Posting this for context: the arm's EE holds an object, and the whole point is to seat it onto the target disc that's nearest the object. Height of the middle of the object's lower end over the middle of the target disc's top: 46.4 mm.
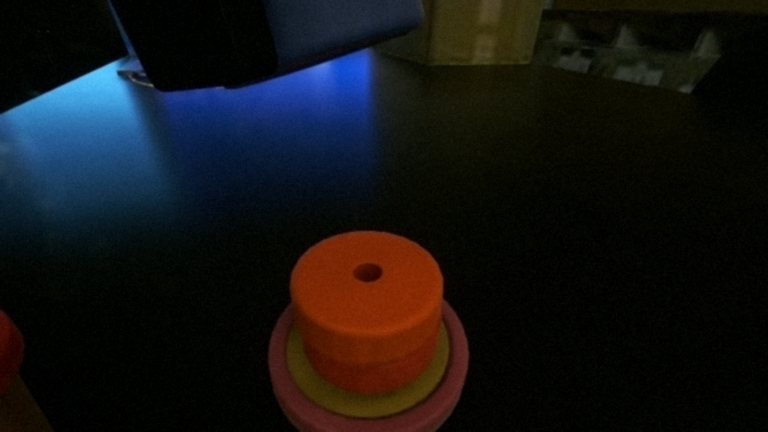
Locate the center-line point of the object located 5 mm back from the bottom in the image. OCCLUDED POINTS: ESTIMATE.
[315, 28]
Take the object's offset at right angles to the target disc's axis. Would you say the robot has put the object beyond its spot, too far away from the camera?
Yes
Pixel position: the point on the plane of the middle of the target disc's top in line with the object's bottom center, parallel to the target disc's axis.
[335, 260]
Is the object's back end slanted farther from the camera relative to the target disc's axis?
Yes
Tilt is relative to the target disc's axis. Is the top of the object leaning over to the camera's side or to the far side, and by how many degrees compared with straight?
To the far side, 8 degrees.
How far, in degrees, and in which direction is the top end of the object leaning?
18° to the left
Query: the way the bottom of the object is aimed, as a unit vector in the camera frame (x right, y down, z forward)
[0.29, 0.86, 0.41]
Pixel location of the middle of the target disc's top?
[368, 271]
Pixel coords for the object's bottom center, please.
[326, 58]
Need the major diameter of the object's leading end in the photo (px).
214
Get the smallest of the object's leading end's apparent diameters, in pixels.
10
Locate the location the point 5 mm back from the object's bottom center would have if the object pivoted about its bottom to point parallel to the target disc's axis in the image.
[324, 27]
